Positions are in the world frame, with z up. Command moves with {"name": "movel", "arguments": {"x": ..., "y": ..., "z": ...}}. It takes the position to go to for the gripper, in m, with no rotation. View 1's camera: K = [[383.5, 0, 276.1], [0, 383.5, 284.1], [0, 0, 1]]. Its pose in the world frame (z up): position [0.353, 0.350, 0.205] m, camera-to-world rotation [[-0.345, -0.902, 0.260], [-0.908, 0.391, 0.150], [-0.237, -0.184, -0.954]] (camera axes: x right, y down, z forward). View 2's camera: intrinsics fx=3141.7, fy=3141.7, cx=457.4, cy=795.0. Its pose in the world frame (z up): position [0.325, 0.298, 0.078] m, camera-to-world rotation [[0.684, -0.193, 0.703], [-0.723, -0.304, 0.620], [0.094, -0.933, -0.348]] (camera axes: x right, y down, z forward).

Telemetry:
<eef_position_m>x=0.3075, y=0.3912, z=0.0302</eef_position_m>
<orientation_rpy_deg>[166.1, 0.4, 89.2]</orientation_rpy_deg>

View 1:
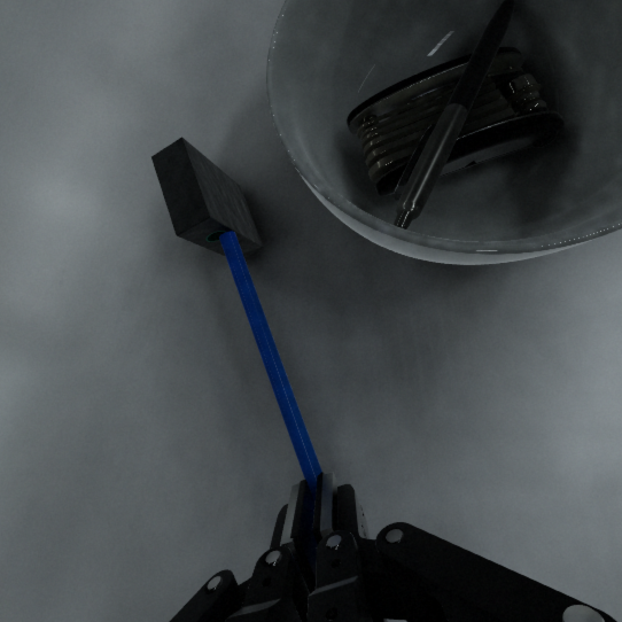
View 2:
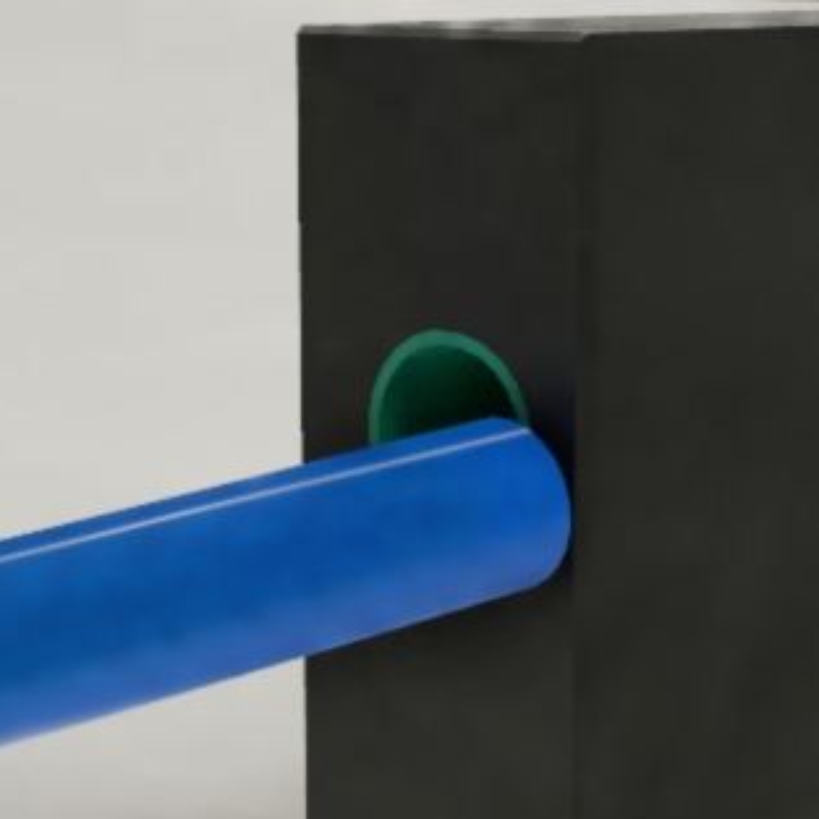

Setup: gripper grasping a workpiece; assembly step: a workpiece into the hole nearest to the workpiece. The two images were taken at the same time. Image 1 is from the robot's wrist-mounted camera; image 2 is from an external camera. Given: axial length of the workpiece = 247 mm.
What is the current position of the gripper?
x=0.3075, y=0.3912, z=0.0302
